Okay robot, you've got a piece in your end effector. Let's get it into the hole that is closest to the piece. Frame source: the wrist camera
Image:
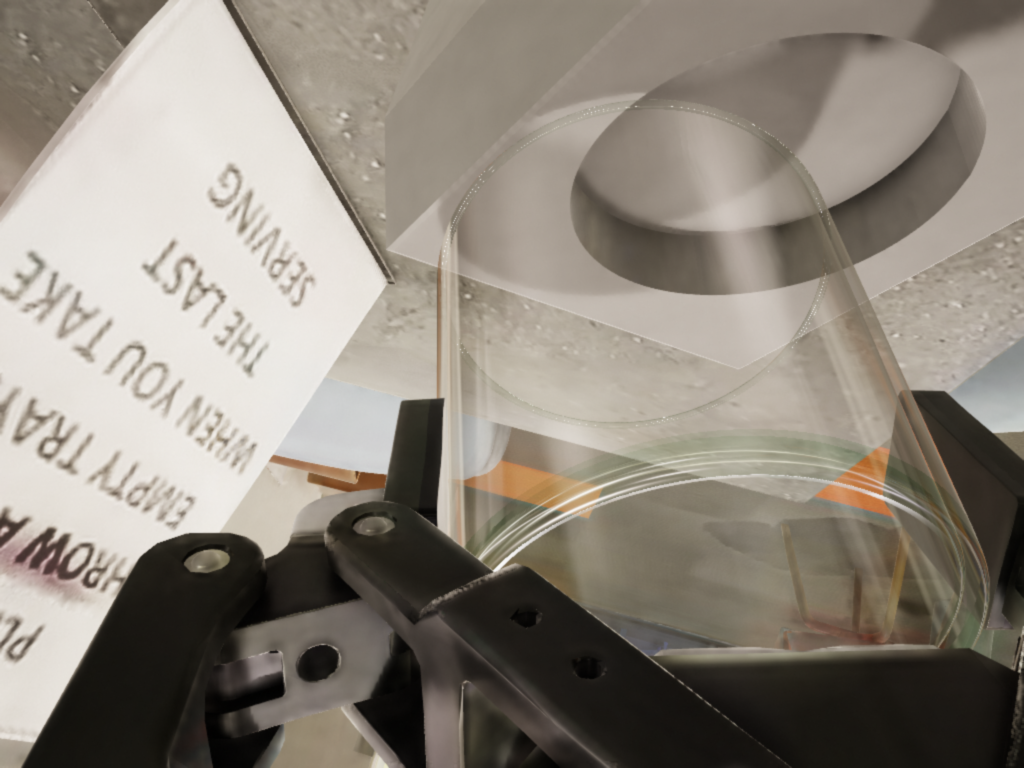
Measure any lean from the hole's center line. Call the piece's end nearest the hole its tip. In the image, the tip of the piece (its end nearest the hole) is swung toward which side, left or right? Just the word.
left

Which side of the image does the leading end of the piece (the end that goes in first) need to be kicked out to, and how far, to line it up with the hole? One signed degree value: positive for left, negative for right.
-4°

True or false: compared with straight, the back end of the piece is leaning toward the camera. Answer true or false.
true

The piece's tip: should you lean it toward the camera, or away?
toward

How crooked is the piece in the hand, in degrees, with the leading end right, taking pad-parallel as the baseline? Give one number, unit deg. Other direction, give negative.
1

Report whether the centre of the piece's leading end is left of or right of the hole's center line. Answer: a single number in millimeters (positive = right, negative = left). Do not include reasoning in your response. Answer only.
-31.4

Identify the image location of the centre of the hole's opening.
(770, 188)

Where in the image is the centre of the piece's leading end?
(632, 281)

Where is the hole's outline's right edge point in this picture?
(985, 141)

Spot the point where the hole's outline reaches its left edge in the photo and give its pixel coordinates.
(574, 230)

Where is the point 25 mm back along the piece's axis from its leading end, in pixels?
(648, 357)

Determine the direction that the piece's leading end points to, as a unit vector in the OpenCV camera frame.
[-0.03, -0.65, 0.76]

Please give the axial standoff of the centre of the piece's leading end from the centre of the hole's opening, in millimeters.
17.2 mm

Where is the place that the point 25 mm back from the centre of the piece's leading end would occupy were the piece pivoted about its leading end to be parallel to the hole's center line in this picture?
(647, 388)

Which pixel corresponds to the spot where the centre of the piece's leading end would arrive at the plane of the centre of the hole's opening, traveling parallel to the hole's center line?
(622, 214)
